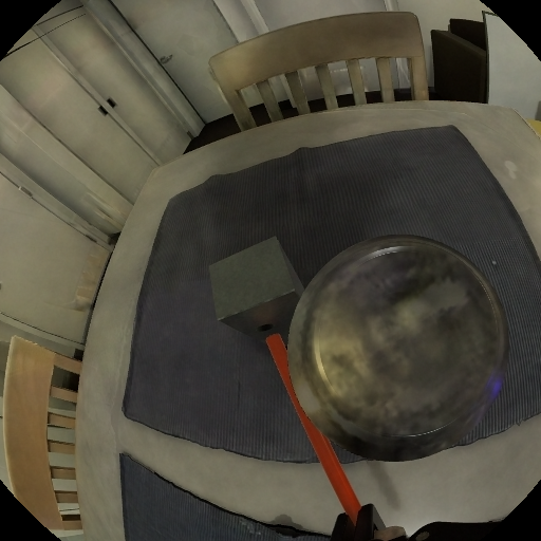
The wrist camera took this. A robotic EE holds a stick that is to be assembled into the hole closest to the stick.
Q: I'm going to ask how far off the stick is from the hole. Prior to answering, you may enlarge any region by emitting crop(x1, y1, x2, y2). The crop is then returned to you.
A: crop(230, 290, 340, 400)
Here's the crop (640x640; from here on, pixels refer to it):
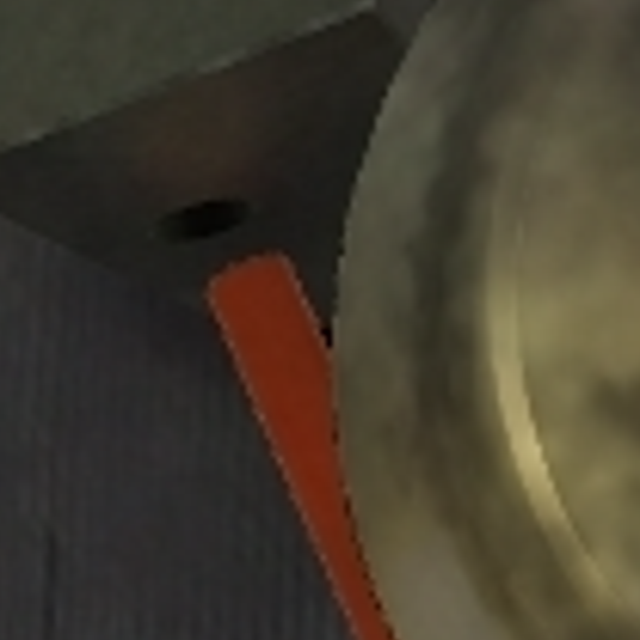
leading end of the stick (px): (246, 275)
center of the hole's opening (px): (203, 220)
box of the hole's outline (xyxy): [150, 198, 257, 241]
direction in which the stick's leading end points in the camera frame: [-0.37, -0.74, 0.57]
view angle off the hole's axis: 71.3 degrees
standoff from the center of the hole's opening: 6 mm
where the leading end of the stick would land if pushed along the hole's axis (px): (229, 214)
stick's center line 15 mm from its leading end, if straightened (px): (289, 425)

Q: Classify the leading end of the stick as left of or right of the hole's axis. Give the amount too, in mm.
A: right, 3 mm

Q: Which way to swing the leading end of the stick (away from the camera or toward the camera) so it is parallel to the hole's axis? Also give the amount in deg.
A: toward, 3.8 degrees

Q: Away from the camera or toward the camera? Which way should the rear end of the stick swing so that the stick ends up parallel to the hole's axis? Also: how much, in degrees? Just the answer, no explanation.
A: away, 3.8 degrees
